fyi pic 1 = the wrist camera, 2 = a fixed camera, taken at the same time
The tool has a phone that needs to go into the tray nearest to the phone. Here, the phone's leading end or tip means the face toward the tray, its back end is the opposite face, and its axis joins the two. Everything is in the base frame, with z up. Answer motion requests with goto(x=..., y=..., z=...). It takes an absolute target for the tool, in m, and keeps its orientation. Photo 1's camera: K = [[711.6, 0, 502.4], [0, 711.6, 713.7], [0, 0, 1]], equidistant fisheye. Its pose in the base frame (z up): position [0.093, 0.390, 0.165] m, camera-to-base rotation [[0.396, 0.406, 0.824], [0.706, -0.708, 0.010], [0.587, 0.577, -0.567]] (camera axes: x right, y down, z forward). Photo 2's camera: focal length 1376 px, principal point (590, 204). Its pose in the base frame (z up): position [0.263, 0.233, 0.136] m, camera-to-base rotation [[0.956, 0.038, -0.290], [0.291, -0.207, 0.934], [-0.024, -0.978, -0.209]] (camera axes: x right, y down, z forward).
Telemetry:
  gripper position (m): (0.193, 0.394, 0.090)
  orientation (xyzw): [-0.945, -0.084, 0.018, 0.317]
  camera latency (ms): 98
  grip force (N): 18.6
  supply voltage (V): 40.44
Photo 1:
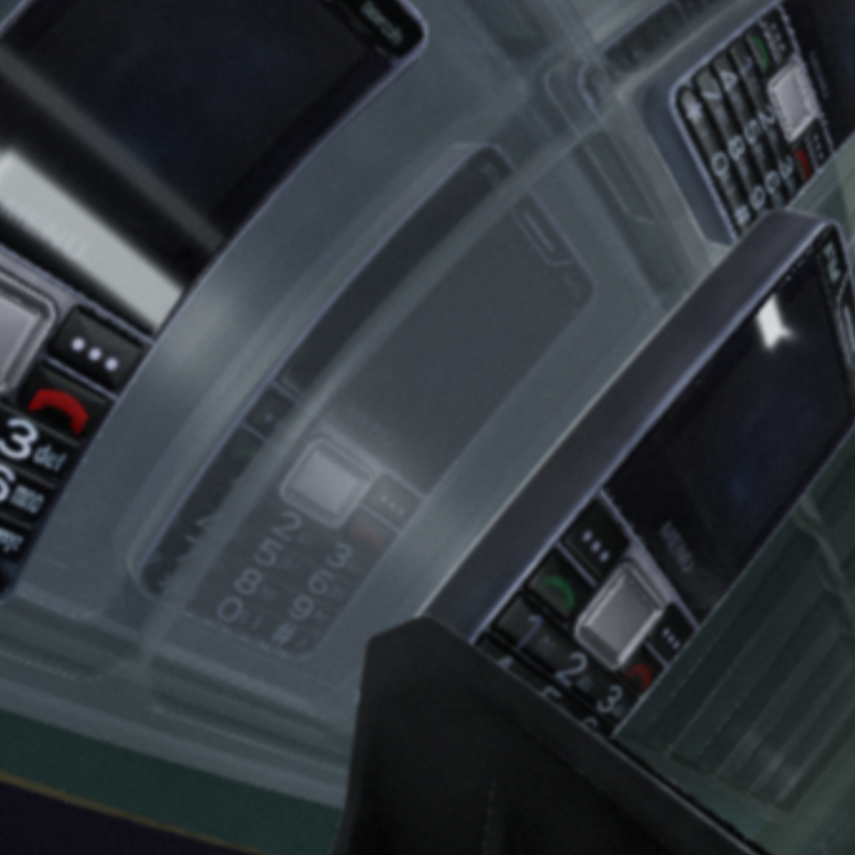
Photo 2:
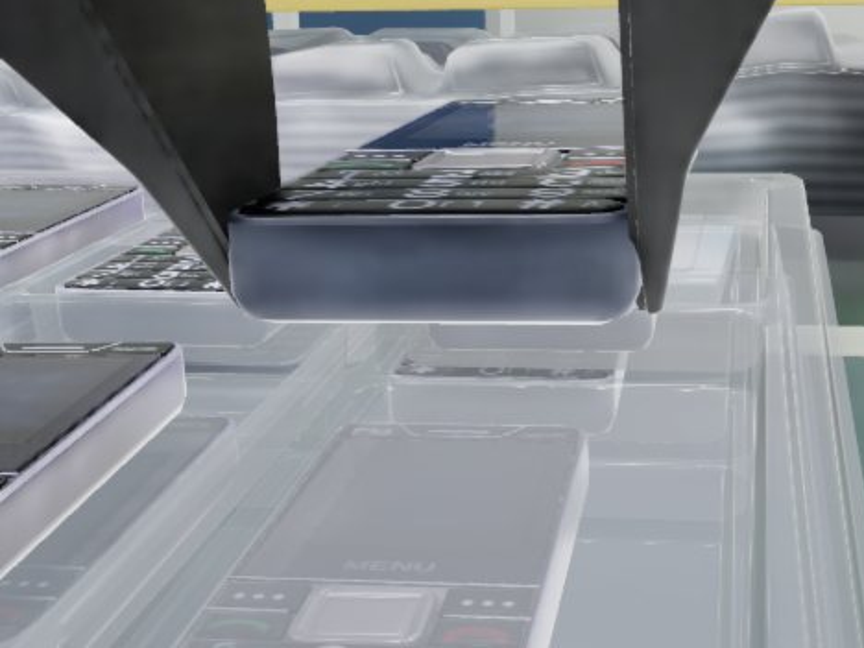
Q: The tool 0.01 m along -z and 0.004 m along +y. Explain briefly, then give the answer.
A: Now at (0.193, 0.394, 0.090)
Move by (0.000, 0.004, -0.010)
x: 0.193 + 0.000 = 0.193
y: 0.394 + 0.004 = 0.398
z: 0.090 - 0.010 = 0.080
=> goto(x=0.193, y=0.398, z=0.080)

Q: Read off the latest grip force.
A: 18.6 N

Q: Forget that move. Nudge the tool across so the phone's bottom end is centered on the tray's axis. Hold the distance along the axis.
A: goto(x=0.195, y=0.381, z=0.090)
